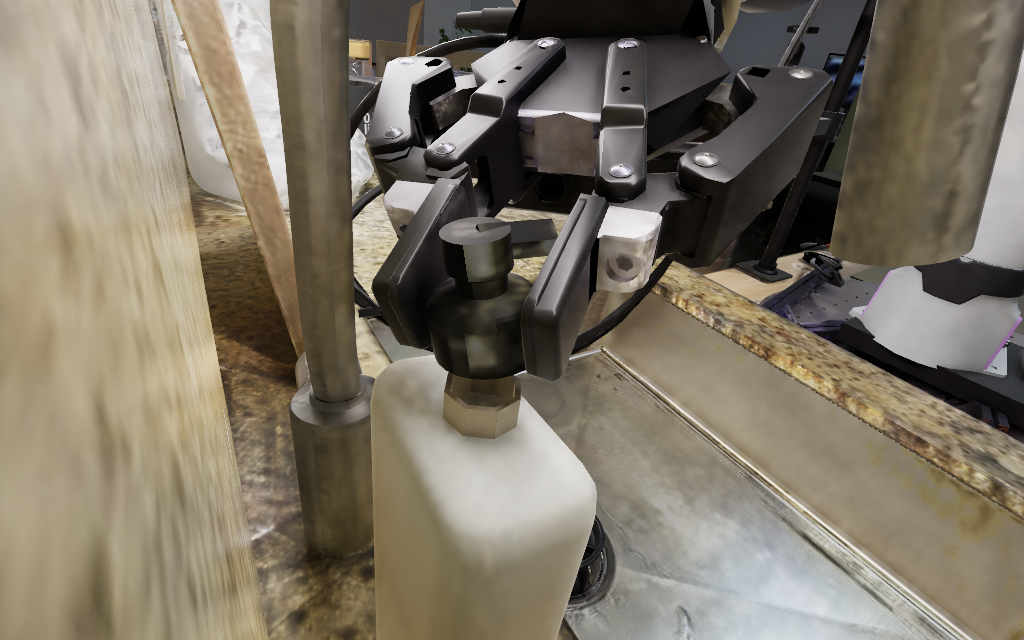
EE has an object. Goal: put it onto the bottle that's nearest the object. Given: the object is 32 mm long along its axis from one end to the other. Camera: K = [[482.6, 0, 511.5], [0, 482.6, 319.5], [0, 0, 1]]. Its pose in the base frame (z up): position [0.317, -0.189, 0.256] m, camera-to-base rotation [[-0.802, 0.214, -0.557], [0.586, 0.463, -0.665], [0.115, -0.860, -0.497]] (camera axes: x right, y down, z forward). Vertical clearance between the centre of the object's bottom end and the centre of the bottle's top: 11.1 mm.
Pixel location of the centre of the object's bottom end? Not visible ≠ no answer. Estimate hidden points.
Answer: [489, 348]

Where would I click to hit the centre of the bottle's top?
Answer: [483, 385]

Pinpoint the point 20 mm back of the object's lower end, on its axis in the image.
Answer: [480, 275]

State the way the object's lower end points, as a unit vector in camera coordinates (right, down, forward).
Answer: [0.07, 0.81, 0.59]

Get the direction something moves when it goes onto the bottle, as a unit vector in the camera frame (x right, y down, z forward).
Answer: [-0.12, 0.86, 0.50]

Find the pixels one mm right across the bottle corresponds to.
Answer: 4.1

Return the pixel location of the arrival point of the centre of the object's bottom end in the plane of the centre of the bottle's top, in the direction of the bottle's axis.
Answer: [485, 385]

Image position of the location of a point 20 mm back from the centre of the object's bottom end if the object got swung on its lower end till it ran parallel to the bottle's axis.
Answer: [498, 270]

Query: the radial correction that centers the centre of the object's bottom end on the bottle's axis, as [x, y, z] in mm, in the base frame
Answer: [0.3, -0.3, 0.0]

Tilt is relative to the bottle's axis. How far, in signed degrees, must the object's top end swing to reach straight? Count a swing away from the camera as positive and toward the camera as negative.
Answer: +6°

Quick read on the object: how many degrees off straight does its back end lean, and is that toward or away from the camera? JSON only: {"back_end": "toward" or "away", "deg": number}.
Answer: {"back_end": "toward", "deg": 6}

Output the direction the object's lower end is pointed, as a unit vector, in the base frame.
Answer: [-0.21, 0.02, -0.98]

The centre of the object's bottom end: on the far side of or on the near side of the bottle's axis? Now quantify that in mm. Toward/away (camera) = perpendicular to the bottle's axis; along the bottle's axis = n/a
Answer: Near side, 0.1 mm

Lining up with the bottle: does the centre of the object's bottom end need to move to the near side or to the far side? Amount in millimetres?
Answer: Far side, 0.1 mm

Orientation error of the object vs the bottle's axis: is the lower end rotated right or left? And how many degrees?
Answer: Right, 10°

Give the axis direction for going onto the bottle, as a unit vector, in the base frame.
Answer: [0.00, 0.00, -1.00]
